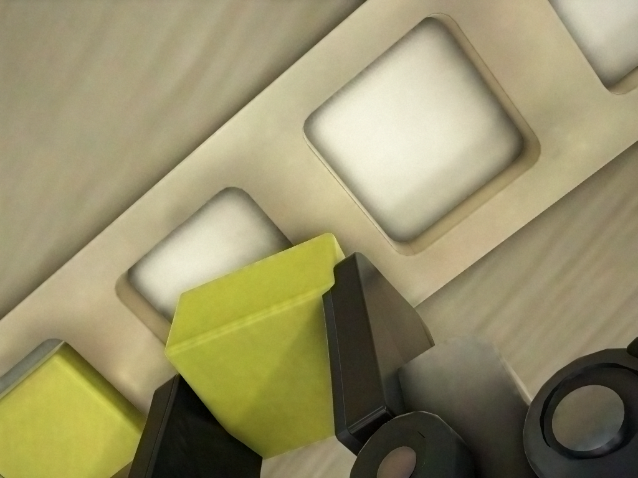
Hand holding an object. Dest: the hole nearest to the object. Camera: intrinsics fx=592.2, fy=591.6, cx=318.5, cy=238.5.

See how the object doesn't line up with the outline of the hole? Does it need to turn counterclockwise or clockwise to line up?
counterclockwise
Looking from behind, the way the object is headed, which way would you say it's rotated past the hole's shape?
Clockwise.
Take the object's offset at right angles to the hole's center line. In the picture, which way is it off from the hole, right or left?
right
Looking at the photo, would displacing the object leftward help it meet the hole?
Yes
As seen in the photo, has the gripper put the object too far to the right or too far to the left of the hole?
It has put it too far to the right.
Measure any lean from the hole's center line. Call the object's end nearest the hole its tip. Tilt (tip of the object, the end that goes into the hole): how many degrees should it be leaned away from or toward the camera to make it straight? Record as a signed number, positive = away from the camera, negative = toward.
13°
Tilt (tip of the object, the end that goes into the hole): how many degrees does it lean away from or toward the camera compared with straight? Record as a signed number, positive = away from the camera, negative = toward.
-13°
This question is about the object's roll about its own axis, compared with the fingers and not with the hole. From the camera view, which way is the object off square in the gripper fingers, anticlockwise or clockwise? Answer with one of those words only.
clockwise
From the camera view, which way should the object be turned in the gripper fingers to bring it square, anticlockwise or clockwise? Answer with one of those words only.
anticlockwise
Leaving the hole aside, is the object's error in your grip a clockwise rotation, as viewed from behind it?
Yes
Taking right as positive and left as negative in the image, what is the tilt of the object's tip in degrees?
-3°
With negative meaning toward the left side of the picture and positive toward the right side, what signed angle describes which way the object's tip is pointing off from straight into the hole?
-3°
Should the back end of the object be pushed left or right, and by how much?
Left, 3°
